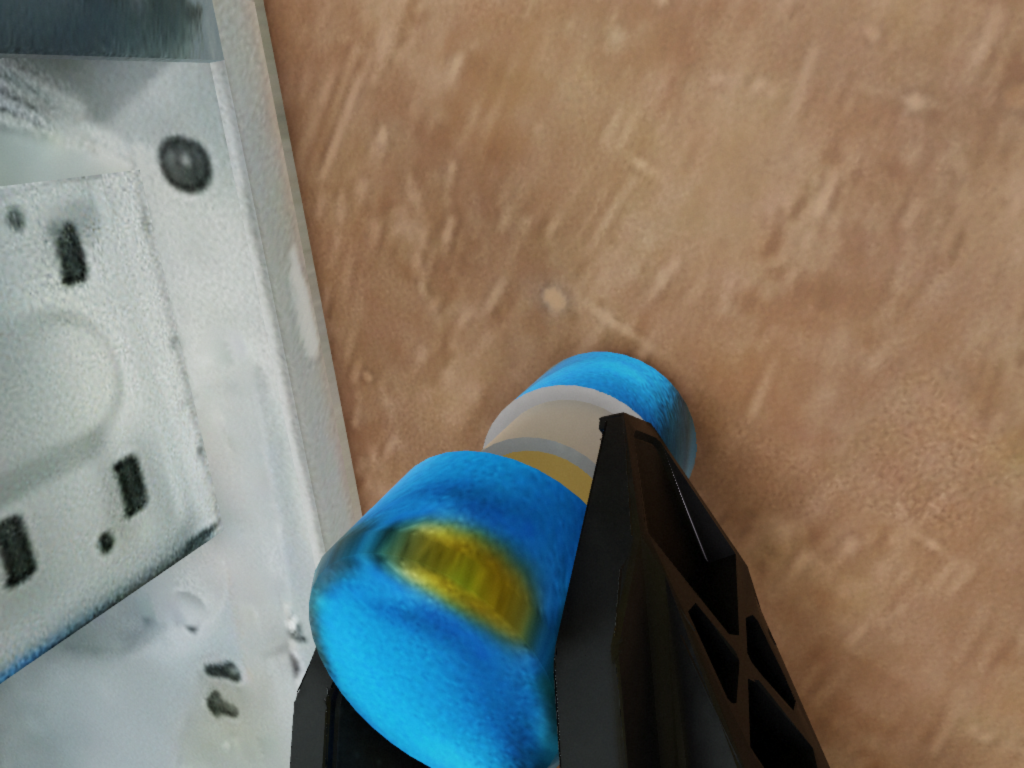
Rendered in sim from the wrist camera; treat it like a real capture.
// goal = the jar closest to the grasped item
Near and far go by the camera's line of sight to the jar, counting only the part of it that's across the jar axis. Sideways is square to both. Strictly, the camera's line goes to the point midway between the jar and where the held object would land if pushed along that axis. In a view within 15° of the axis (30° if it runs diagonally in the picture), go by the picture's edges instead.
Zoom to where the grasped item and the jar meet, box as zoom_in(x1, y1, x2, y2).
zoom_in(410, 288, 890, 768)
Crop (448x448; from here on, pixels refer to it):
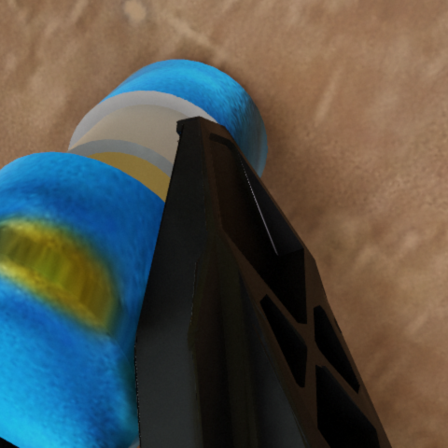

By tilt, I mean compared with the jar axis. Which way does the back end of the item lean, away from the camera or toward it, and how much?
Away from the camera, 14 degrees.

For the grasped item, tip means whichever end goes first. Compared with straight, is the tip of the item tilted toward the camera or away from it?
The tip is tilted 14° toward the camera.

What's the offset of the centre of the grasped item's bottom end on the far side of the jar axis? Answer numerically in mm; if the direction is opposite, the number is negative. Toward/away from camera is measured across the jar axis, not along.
-5.9

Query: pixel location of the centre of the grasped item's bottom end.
(93, 259)

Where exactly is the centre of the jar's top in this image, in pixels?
(120, 222)

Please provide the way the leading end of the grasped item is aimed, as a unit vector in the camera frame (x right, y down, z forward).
[0.46, -0.46, 0.76]

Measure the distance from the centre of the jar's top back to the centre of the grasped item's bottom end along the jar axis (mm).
20.2 mm

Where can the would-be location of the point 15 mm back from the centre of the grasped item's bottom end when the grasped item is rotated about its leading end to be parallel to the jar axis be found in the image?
(46, 321)

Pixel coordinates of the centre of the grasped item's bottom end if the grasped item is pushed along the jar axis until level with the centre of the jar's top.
(141, 196)
